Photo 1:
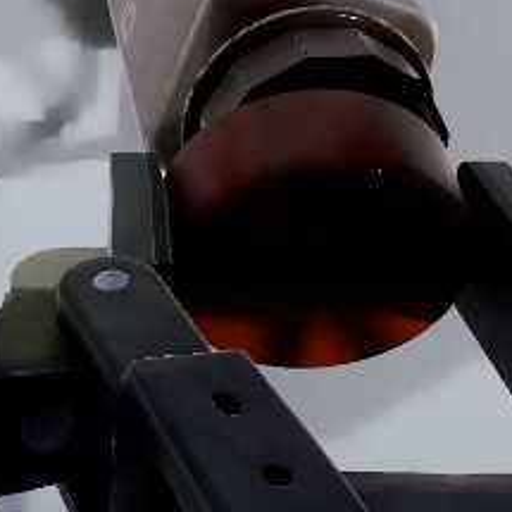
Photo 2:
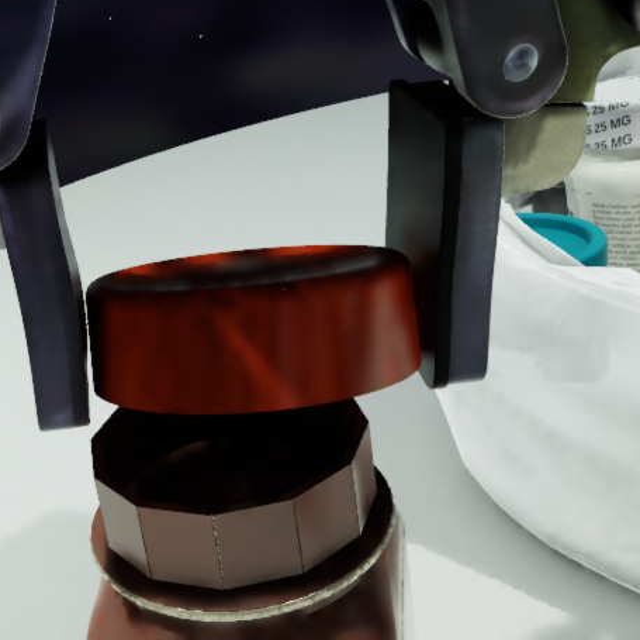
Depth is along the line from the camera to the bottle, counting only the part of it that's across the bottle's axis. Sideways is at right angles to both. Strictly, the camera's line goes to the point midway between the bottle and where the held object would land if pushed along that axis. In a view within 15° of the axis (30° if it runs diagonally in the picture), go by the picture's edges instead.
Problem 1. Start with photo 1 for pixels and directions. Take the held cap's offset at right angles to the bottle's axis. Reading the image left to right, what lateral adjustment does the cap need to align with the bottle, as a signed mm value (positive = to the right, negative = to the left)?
+5.8 mm
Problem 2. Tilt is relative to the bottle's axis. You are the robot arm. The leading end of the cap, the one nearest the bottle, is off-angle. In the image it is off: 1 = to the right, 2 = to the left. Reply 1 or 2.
1
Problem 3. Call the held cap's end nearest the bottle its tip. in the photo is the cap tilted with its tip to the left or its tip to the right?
right
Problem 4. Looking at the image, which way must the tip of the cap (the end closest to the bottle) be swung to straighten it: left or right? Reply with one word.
left
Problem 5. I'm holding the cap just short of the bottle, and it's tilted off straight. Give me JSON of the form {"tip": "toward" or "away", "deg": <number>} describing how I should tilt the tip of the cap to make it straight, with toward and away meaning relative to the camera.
{"tip": "away", "deg": 9}
